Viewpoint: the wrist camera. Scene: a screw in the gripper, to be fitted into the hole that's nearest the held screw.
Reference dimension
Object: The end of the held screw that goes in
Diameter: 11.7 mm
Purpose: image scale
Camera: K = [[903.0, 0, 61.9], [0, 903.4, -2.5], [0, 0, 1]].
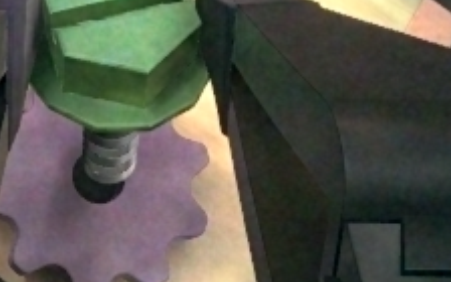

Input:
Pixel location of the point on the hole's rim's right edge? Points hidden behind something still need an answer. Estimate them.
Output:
(125, 177)
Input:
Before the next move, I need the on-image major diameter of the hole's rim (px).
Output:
55 px
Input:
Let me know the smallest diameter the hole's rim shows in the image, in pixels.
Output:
52 px
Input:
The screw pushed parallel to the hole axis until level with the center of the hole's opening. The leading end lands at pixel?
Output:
(102, 166)
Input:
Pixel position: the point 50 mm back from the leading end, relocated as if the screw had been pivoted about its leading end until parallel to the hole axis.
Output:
(168, 111)
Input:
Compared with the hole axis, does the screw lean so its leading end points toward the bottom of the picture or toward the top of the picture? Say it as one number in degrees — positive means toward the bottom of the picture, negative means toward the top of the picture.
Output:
+17
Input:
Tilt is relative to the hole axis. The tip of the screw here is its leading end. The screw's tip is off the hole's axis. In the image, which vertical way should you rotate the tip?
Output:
Up
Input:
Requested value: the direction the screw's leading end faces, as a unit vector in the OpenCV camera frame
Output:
[0.01, 0.60, 0.80]
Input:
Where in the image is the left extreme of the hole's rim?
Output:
(72, 175)
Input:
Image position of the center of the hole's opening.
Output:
(98, 176)
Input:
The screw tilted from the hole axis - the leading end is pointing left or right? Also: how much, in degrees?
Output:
Right, 9°
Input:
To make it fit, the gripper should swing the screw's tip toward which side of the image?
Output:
Left
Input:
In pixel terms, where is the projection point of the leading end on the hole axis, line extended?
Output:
(102, 173)
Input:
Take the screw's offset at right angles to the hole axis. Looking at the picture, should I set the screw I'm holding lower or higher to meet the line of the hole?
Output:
lower
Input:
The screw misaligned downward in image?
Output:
No
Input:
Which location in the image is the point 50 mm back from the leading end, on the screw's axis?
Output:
(116, 33)
